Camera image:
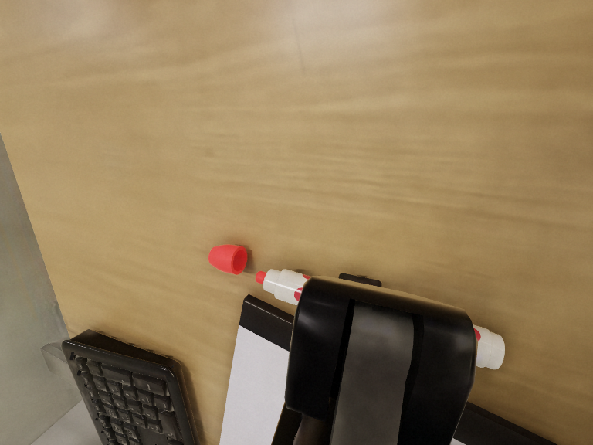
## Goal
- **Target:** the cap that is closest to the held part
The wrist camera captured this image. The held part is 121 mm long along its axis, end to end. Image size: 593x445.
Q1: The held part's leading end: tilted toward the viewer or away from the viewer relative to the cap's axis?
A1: Toward

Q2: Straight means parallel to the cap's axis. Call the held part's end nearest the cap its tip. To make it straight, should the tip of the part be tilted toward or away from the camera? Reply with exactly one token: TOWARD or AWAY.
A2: AWAY

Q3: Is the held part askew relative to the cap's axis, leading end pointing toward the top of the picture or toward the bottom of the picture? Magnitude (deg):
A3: 5° up

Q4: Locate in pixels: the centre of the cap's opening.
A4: (239, 260)

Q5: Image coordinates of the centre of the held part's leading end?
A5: (256, 276)

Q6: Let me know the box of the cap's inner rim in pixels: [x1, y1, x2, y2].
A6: [233, 249, 245, 271]

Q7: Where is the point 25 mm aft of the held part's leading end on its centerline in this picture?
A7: (297, 288)

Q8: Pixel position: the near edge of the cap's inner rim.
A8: (233, 259)

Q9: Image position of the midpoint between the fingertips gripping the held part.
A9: (357, 298)

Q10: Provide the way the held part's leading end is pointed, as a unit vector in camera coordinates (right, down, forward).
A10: [-0.92, -0.22, 0.31]

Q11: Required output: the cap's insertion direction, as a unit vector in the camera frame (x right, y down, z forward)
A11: [-0.92, -0.11, 0.38]

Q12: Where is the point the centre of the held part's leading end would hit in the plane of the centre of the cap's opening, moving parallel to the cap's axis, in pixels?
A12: (234, 271)
